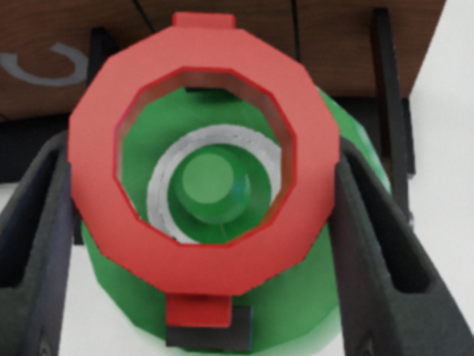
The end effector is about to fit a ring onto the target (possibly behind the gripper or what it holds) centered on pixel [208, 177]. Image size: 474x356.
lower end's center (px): (202, 164)
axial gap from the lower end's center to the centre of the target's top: 10.3 mm
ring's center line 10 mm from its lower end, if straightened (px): (193, 151)
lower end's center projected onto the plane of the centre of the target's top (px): (209, 175)
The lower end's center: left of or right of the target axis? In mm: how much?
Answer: 0.5 mm right
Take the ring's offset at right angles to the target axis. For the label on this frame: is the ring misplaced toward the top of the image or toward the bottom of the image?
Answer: Top
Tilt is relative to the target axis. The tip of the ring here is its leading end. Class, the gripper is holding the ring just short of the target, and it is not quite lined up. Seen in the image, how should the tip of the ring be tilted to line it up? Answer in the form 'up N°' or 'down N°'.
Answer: down 9°
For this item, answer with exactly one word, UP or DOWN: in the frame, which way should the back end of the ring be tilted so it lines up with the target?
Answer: UP
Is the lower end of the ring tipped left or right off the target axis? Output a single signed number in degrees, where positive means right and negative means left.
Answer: -15
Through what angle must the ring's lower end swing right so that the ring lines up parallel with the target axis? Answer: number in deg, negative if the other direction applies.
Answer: 15
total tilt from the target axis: 18°
